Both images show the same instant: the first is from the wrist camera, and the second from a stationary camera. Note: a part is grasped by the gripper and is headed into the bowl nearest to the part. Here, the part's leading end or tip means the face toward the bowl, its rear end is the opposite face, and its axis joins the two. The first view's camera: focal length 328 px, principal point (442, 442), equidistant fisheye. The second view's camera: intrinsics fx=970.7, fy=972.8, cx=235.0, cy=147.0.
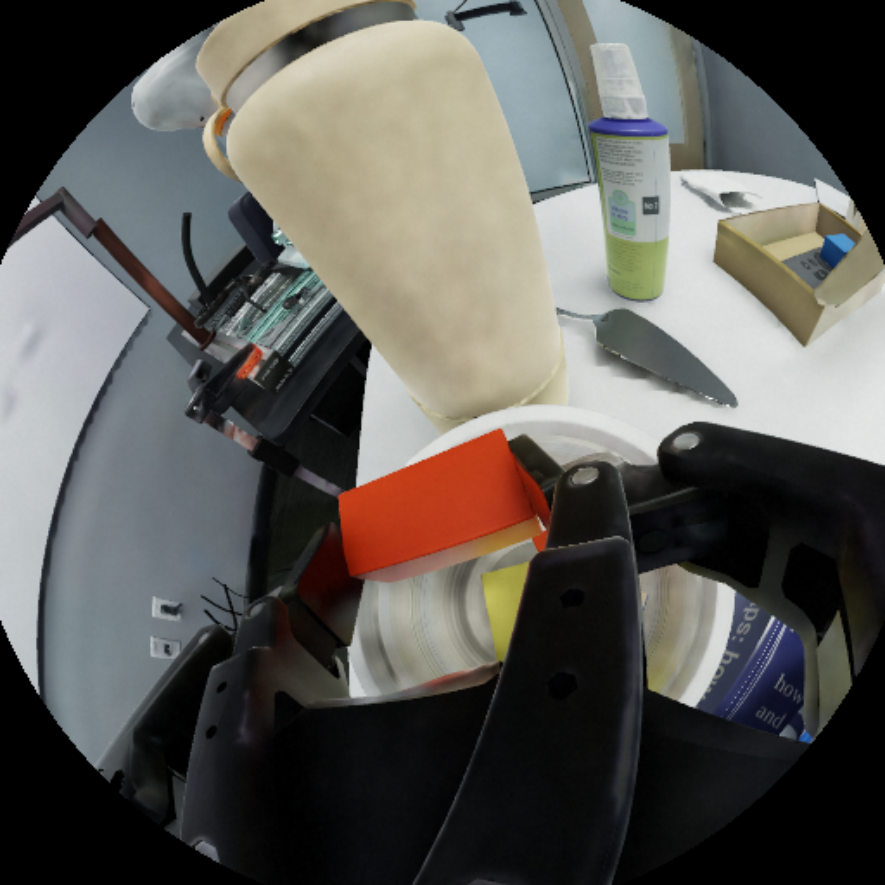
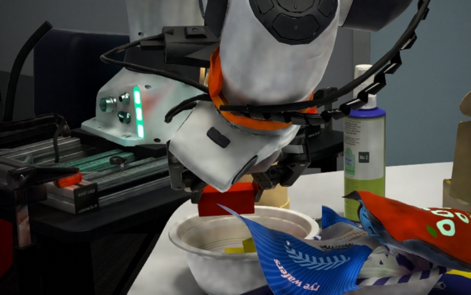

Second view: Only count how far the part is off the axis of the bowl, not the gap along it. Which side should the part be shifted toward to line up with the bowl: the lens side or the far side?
the lens side

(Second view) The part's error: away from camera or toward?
Away from the camera.

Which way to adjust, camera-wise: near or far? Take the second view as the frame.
Near.

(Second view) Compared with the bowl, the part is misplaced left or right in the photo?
Left
